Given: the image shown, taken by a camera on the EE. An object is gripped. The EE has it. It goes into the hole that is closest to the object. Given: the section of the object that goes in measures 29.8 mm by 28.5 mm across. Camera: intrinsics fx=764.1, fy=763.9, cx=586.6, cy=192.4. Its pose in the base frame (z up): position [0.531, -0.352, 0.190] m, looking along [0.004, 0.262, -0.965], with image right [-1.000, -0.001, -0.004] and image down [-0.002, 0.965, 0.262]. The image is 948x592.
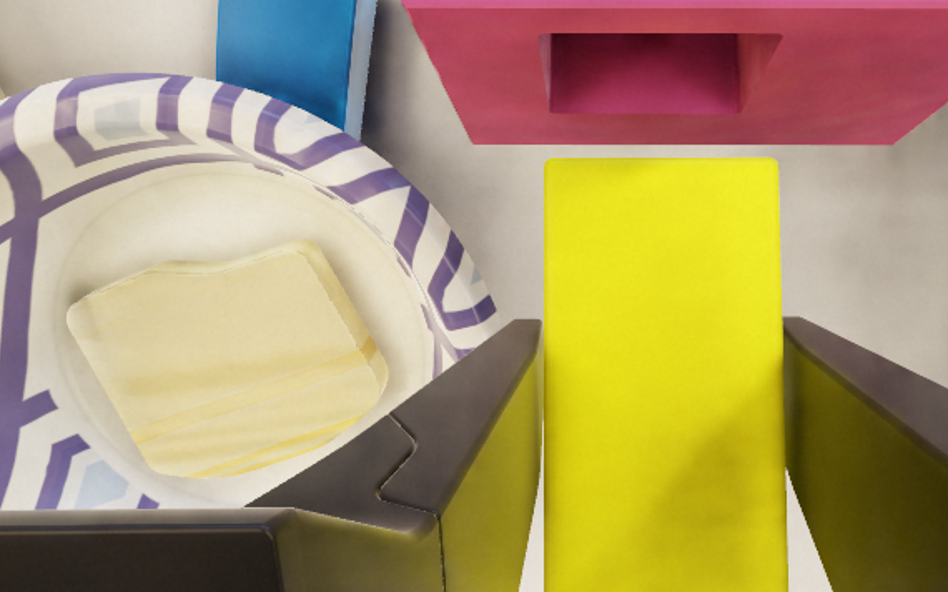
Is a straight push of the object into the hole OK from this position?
Not yet. Swing the object's back end 10° toward the viewer, pivoting on its leading end. Move the object 1.9 mm toward the viewer. Then slide it straight in.

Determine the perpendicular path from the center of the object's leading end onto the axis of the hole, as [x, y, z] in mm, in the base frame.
[0.3, -0.9, 1.7]

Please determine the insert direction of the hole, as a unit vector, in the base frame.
[0.00, -0.88, -0.48]

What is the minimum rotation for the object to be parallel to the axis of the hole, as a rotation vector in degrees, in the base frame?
[10, 0, 0]

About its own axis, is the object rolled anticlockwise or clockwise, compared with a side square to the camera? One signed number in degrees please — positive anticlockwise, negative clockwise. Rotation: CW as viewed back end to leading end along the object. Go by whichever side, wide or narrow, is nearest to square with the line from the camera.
-4

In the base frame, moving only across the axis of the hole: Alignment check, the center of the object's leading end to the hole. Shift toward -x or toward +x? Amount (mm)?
0.3 mm +x

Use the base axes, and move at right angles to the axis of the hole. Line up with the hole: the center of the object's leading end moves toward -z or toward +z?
+z

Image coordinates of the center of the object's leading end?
(654, 167)

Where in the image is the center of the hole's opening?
(651, 78)

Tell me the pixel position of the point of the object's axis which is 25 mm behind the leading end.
(655, 344)

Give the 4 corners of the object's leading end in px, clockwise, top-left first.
(543, 156), (781, 156), (740, 176), (556, 176)

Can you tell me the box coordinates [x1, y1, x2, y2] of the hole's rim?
[536, 33, 785, 114]

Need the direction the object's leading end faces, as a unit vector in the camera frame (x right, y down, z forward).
[0.00, -1.00, 0.07]

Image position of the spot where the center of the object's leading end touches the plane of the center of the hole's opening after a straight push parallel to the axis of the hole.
(652, 83)
